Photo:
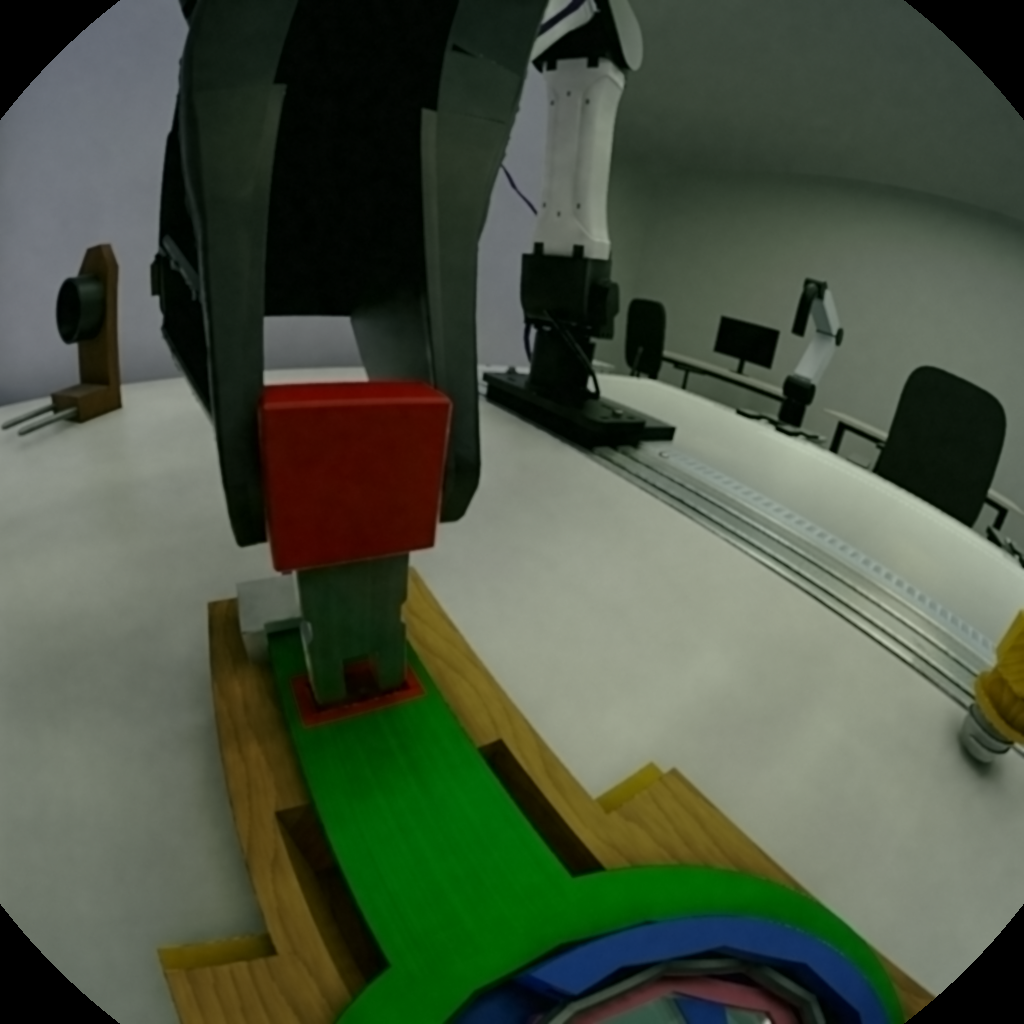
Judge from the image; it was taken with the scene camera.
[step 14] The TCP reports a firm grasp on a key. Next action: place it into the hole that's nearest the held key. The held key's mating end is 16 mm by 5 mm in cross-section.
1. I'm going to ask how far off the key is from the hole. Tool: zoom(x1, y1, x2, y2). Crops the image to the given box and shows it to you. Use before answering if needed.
zoom(140, 360, 620, 840)
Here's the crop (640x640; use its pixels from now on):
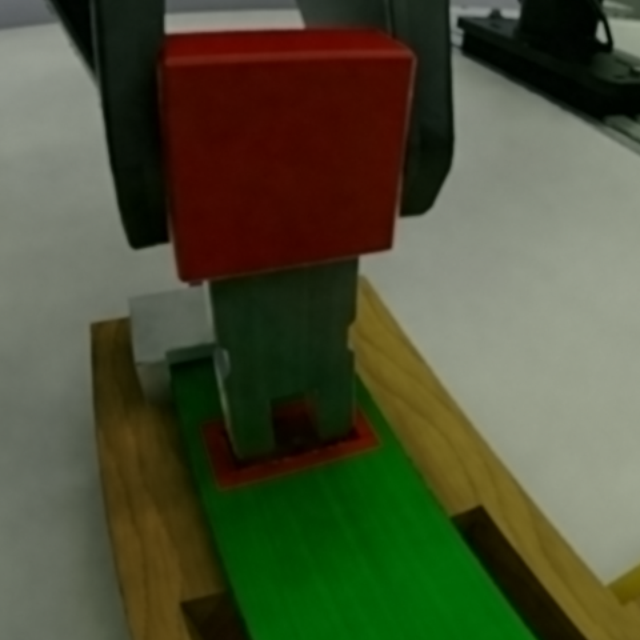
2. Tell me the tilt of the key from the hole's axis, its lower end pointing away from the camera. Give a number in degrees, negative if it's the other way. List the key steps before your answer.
Lower end at [292, 445]
50 mm back along its center line: [282, 62]
If it were straight, that would be at [277, 61]
The difference has a component of 0.9 px towards the camera
At about 2.86 px/mm, that's 0.9 / 2.86 = 0.3 mm
Its top leans asin(0.3 / 50) = 0° that way
Final answer: 0
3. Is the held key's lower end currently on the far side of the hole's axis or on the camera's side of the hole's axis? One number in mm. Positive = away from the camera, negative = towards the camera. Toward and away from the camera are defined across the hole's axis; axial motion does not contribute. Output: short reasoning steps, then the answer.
Lower end at [292, 445], hole at [288, 436]
Gap along the axis ≈ 0.8 mm
Pushed straight in, it lands at [292, 449]
Its miss has a component of 13.2 px towards the camera
Scale that way ≈ 5.65 px/mm
Offset = 13.2 / 5.65 = 2.3 mm
Final answer: -2.3
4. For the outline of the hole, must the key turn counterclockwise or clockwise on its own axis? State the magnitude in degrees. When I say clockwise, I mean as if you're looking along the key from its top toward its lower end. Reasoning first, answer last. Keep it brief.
Across its lower end, its midline runs from [240, 457] to [342, 432]
Matched to the hole, that would run from [240, 458] to [342, 432]
So it's rolled about 1° clockwise
Final answer: counterclockwise, 1 degree
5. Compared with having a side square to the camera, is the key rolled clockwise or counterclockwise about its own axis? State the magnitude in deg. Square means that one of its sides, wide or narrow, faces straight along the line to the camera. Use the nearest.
counterclockwise, 14 degrees
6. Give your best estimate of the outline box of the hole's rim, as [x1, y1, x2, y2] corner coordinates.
[221, 404, 356, 469]
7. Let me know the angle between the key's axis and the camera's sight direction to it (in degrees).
39 degrees
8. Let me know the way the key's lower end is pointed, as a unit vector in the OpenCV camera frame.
[-0.17, 0.88, 0.44]
